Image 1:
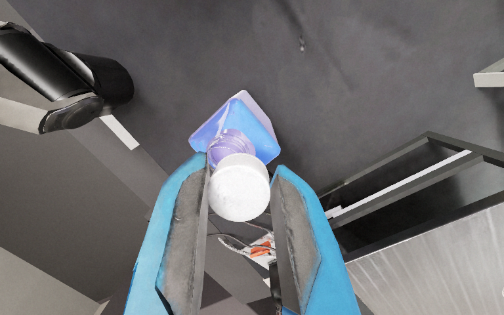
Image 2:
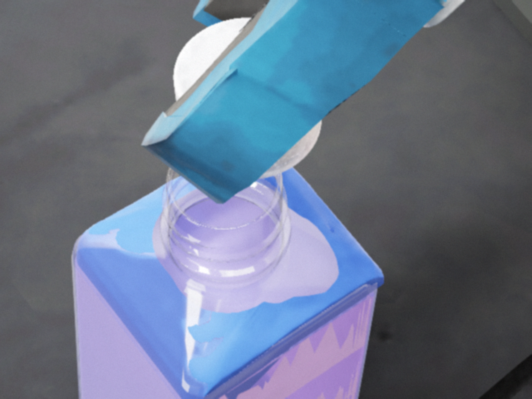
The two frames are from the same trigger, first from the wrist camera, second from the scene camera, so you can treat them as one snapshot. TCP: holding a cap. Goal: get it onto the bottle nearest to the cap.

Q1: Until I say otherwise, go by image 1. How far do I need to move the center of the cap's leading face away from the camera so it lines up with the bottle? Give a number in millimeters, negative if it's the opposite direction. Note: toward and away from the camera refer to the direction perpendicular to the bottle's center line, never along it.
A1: -1.4
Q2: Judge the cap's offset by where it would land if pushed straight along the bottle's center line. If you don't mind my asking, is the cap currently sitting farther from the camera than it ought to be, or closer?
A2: farther
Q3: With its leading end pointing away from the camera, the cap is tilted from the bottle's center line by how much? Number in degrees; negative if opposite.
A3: 7
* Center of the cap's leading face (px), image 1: [241, 179]
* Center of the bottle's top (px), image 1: [223, 166]
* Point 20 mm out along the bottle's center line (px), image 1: [217, 180]
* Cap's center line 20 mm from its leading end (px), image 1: [238, 193]
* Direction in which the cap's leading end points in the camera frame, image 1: [0.02, -0.31, 0.95]
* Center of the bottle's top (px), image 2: [224, 179]
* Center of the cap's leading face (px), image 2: [250, 122]
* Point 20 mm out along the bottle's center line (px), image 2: [226, 138]
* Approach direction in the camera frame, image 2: [-0.05, 0.56, 0.83]
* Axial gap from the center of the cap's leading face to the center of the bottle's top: 8.8 mm
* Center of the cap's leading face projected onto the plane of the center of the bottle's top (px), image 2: [248, 140]
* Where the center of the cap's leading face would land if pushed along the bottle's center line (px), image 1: [242, 173]
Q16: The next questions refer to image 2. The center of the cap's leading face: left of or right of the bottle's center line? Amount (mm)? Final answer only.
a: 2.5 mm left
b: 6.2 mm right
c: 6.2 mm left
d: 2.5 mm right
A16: b
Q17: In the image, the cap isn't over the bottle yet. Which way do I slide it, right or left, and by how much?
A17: Left, 6.2 mm
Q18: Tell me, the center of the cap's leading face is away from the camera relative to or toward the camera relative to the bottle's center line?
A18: Away
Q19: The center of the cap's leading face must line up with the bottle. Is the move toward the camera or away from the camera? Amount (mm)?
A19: Toward, 14.3 mm
